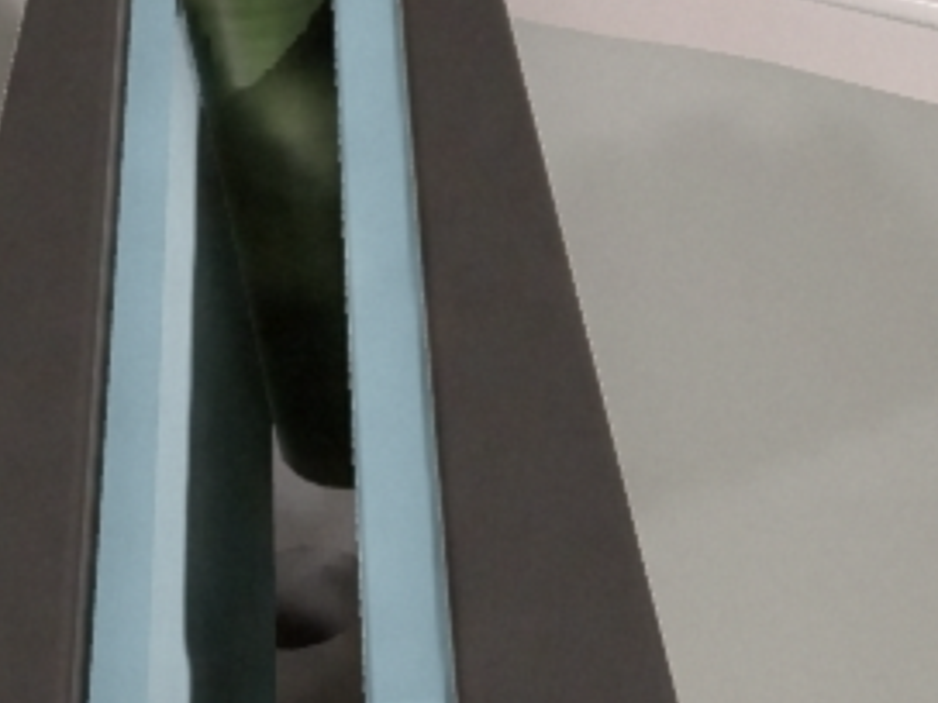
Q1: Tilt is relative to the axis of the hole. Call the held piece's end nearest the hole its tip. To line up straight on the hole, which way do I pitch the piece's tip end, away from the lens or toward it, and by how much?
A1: Toward the lens, 9°
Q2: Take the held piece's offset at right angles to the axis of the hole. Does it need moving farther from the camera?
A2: No.
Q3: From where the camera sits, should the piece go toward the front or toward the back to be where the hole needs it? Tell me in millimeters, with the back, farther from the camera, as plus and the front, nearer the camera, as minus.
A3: -1.8 mm
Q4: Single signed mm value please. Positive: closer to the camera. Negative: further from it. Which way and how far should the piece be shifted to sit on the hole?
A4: 1.8
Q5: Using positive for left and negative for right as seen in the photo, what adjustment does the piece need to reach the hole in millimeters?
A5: +4.8 mm
